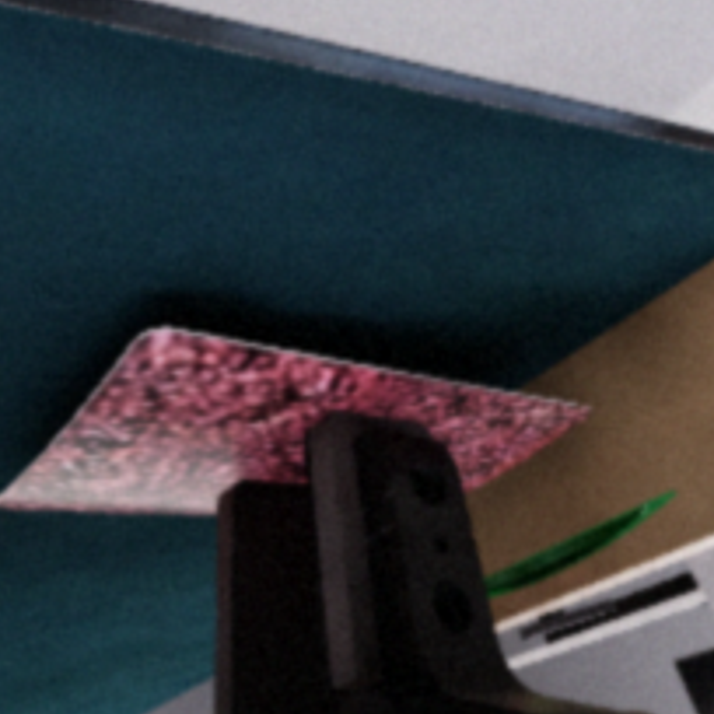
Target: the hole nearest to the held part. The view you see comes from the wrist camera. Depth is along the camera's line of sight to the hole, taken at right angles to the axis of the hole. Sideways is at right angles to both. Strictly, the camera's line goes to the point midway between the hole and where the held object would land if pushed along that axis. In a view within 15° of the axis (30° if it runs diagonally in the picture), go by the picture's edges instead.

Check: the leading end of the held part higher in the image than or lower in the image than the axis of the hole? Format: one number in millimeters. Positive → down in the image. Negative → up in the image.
-19.1

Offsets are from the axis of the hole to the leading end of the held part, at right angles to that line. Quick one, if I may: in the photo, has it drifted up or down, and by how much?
Up, 19.1 mm

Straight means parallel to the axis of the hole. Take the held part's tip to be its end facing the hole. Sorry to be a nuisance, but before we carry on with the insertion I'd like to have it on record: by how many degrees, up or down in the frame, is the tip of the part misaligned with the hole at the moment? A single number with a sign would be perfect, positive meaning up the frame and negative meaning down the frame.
-6°

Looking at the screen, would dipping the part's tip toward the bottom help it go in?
No
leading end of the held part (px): (490, 474)
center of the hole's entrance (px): (539, 567)
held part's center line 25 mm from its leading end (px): (399, 466)
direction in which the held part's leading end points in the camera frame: [0.76, 0.24, 0.60]
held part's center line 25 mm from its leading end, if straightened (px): (399, 482)
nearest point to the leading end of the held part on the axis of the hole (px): (498, 576)
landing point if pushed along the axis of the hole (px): (531, 470)
